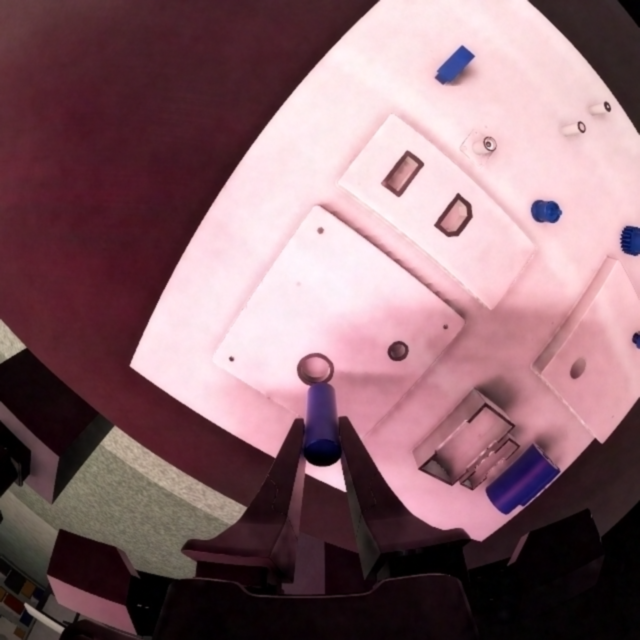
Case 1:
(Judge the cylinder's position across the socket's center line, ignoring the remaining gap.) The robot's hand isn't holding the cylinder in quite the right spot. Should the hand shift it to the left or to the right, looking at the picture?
It should shift it to the left.

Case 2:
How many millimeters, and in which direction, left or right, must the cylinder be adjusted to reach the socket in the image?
3.6 mm, left

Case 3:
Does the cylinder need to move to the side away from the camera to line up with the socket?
No

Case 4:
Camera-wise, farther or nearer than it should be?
Farther
